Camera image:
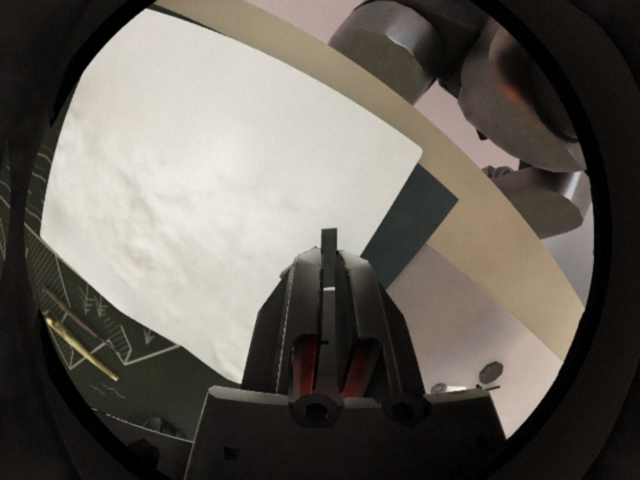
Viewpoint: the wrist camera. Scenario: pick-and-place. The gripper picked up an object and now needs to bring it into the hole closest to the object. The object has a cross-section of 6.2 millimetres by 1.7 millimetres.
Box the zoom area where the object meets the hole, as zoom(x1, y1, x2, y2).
zoom(210, 210, 380, 380)
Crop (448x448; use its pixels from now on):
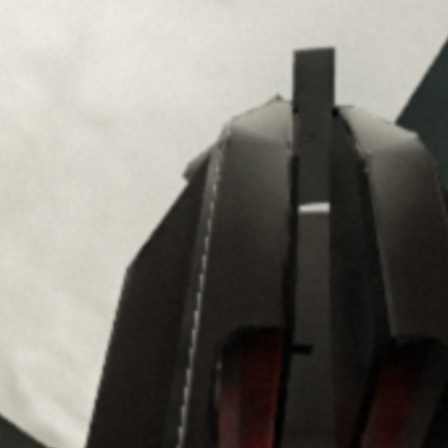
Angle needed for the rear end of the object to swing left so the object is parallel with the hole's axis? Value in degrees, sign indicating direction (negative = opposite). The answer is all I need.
-1
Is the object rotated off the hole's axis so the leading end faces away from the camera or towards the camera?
Towards
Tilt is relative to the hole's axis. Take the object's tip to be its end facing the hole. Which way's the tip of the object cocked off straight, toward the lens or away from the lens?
Toward
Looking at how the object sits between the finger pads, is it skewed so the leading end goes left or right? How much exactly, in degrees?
4° right
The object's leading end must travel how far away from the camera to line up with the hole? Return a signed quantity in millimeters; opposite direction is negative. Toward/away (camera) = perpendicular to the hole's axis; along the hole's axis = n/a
-9
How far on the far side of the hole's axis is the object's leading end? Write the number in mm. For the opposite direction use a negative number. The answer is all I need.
9
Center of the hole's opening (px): (289, 349)
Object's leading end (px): (311, 203)
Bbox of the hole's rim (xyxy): [265, 343, 312, 354]
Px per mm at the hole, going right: 6.6
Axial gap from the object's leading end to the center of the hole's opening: 20 mm
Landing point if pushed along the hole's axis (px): (307, 314)
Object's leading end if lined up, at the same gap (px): (291, 233)
